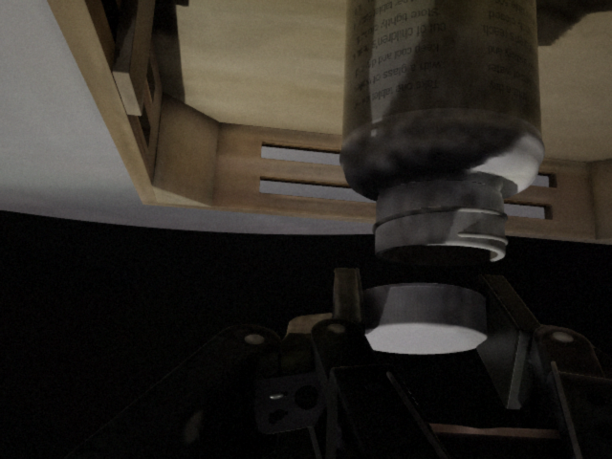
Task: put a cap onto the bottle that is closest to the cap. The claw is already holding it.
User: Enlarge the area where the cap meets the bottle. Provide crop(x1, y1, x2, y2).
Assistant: crop(310, 130, 560, 380)
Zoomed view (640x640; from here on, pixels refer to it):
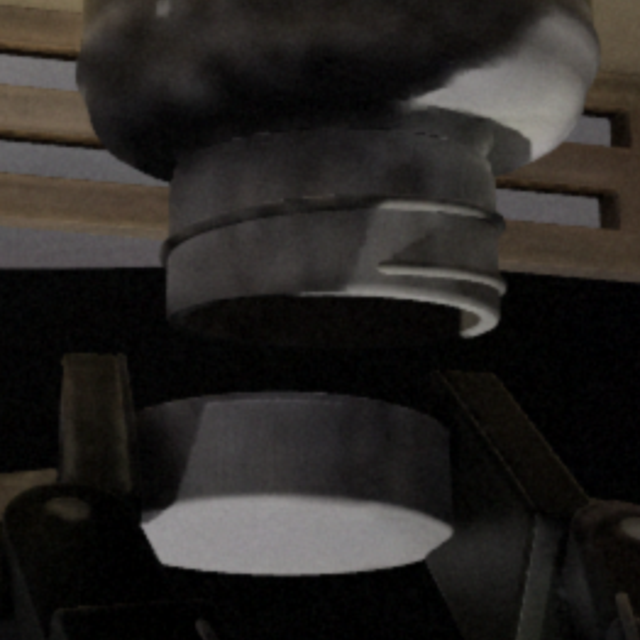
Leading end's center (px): [272, 444]
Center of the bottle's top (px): [329, 323]
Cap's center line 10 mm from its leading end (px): [275, 529]
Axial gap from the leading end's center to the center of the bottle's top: 11.6 mm
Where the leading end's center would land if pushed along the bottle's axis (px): [273, 345]

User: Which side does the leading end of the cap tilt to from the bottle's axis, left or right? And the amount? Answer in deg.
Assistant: 2 deg left

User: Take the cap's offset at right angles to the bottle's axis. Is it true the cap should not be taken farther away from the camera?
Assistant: Yes

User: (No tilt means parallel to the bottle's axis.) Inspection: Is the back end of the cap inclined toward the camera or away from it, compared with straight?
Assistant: The back end is inclined 10° toward the camera.

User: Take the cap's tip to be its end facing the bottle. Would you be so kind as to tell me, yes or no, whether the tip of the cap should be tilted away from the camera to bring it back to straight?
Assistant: No

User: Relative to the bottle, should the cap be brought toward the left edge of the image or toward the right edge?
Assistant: It should be brought toward the right edge.
